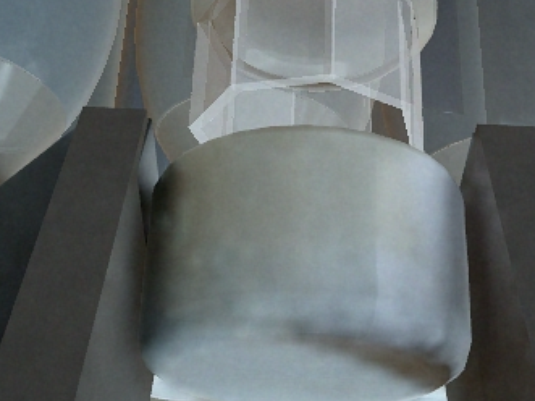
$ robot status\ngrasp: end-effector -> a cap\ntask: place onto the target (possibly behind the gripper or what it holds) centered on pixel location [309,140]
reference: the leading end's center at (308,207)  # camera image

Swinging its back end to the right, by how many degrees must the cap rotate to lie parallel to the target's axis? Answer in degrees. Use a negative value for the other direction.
0
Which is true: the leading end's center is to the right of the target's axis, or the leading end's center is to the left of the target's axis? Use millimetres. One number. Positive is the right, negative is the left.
0.1
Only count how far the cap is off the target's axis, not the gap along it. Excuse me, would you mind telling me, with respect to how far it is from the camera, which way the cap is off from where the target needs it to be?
Too near the camera
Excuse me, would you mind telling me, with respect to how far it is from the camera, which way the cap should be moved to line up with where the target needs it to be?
Farther from the camera
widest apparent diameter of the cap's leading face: 310 px
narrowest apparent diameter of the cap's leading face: 144 px
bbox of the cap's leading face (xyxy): [152, 123, 463, 267]
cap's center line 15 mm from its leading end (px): (305,344)
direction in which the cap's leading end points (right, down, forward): [0.01, -0.90, 0.44]
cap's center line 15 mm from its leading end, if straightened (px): (305,346)
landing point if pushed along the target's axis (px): (310,127)
